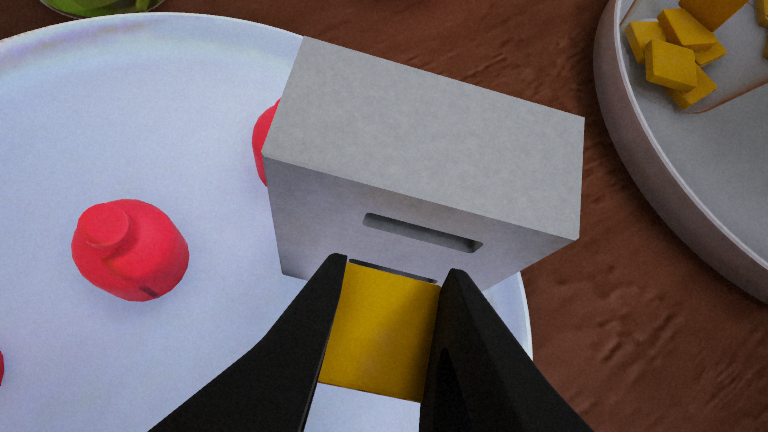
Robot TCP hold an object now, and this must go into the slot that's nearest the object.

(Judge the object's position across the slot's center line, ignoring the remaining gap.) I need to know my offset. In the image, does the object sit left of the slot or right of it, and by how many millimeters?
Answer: Left of it, 4.5 mm

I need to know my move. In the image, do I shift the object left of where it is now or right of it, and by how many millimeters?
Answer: Right of it, 4.5 mm

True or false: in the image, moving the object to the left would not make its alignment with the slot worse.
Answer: False

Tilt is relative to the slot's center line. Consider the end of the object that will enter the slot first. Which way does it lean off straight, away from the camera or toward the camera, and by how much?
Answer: Toward the camera, 4°

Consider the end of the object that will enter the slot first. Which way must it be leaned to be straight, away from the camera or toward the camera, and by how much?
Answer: Away from the camera, 4°
